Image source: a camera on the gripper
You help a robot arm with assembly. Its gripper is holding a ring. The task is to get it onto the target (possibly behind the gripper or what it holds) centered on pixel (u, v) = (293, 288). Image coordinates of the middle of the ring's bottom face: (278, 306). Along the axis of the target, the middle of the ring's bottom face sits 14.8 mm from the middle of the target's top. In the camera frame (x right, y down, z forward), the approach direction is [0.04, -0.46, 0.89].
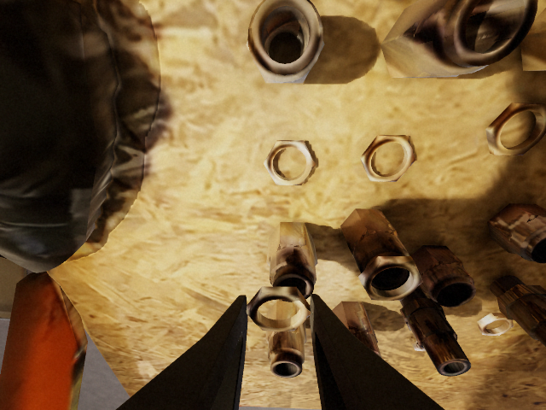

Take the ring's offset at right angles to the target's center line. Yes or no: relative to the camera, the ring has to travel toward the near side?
No
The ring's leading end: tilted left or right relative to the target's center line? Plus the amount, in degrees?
left, 2 degrees
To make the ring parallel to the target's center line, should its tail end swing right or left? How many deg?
left, 2 degrees
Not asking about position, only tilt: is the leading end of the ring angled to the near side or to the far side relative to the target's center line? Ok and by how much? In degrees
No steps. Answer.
near side, 2 degrees
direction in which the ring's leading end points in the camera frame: [0.01, -0.49, 0.87]
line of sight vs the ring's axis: 52 degrees
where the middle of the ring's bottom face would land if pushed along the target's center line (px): (279, 281)
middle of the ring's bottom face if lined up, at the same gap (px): (294, 313)
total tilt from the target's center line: 2 degrees
